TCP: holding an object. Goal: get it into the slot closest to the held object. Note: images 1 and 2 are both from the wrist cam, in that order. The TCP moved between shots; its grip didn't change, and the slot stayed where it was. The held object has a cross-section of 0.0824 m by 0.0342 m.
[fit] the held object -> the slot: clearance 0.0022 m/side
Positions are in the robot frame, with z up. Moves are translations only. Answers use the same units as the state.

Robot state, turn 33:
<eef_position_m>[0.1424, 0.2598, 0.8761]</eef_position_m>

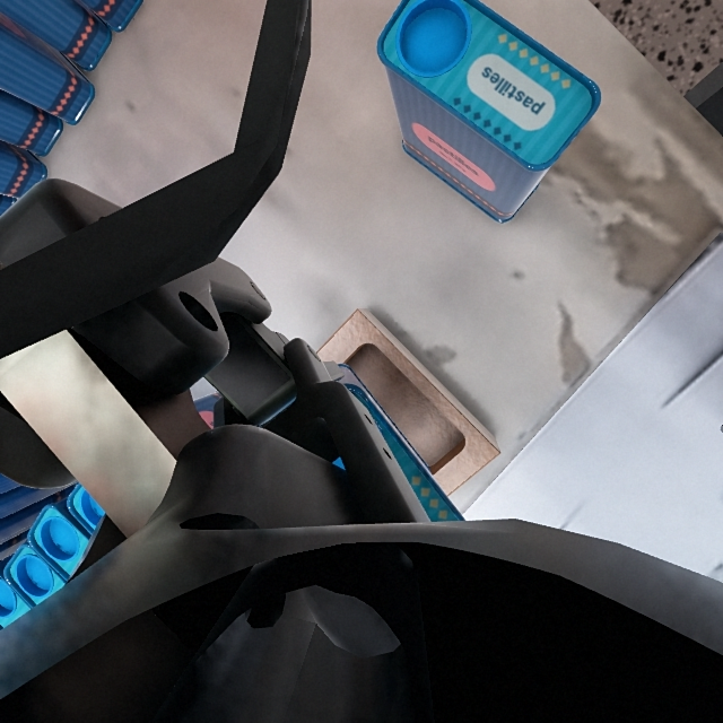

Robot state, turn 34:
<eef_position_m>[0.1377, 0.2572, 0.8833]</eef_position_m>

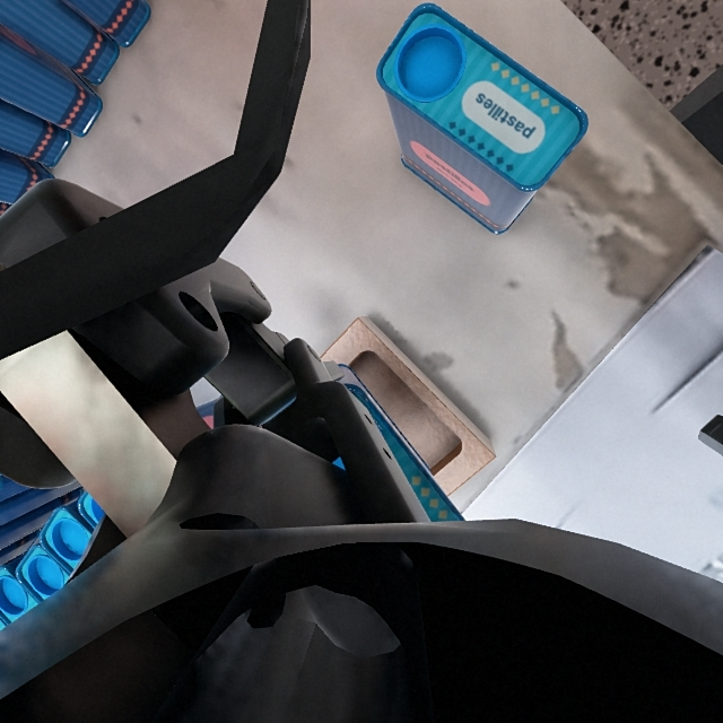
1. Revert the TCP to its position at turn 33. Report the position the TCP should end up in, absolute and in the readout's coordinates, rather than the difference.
[0.1424, 0.2598, 0.8761]
